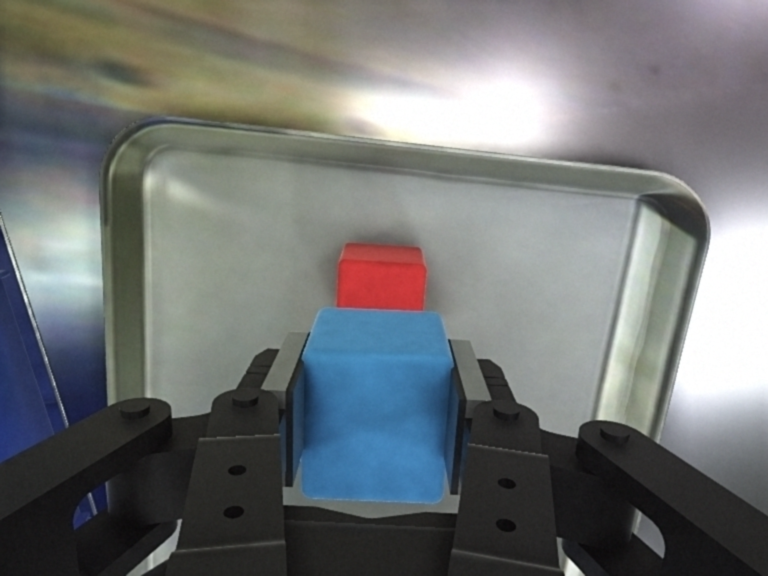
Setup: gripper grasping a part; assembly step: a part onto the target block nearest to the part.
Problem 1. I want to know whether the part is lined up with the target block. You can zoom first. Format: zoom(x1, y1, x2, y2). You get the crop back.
zoom(220, 180, 590, 550)
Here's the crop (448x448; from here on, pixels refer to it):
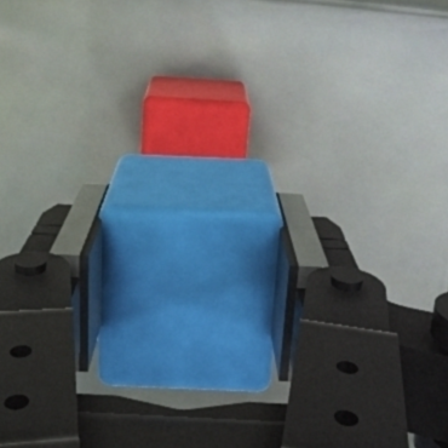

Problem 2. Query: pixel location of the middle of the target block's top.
[193, 158]

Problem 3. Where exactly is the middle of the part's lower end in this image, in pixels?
[191, 231]

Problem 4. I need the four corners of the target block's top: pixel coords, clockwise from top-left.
[144, 98], [250, 105], [240, 214], [139, 208]

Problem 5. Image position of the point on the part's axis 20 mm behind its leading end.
[189, 270]

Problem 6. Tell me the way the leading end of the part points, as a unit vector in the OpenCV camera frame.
[0.01, -0.28, 0.96]

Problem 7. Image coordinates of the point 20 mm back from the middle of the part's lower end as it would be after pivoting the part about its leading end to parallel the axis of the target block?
[189, 270]

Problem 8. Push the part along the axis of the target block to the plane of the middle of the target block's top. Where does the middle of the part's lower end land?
[194, 137]

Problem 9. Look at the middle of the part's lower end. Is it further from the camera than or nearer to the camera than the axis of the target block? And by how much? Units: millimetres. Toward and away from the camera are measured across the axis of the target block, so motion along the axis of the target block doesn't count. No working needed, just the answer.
7.3 mm nearer

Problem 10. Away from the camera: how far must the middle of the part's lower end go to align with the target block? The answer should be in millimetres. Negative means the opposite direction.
7.3

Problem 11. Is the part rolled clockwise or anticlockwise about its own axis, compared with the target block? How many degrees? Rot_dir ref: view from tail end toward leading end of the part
2° anticlockwise

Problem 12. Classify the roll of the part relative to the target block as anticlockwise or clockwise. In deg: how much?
2° anticlockwise

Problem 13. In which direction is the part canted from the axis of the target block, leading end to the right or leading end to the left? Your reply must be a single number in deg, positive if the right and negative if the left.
0

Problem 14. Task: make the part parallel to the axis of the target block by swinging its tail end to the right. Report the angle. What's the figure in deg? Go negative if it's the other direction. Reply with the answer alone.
0

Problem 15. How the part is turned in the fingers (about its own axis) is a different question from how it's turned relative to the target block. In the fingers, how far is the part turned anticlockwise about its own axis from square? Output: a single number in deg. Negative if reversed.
0
